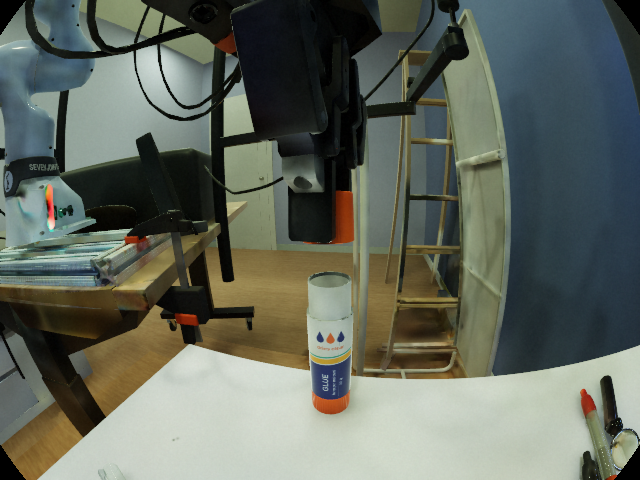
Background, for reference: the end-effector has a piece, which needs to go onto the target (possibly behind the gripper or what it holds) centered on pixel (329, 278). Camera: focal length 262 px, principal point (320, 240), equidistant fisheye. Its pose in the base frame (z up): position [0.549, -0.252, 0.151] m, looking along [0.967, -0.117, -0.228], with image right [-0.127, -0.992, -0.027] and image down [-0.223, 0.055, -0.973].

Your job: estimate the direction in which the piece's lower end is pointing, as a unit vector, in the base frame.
[-0.10, 0.01, -0.99]
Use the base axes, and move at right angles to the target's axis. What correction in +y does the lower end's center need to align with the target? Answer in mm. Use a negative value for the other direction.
-0.4
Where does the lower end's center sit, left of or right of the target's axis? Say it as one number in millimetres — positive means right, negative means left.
-0.3
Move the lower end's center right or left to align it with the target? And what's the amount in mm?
0.3 mm right
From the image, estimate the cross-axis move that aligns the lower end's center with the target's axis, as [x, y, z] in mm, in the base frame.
[0.1, -0.4, 0.0]
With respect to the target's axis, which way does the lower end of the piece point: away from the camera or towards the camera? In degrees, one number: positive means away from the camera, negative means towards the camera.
-6
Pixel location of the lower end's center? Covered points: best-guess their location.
(328, 240)
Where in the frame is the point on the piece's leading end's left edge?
(302, 241)
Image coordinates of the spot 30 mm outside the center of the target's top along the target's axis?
(328, 224)
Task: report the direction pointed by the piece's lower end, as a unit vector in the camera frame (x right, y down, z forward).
[0.03, 0.99, 0.12]
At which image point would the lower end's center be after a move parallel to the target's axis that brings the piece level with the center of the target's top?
(328, 279)
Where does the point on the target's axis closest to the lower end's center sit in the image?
(328, 240)
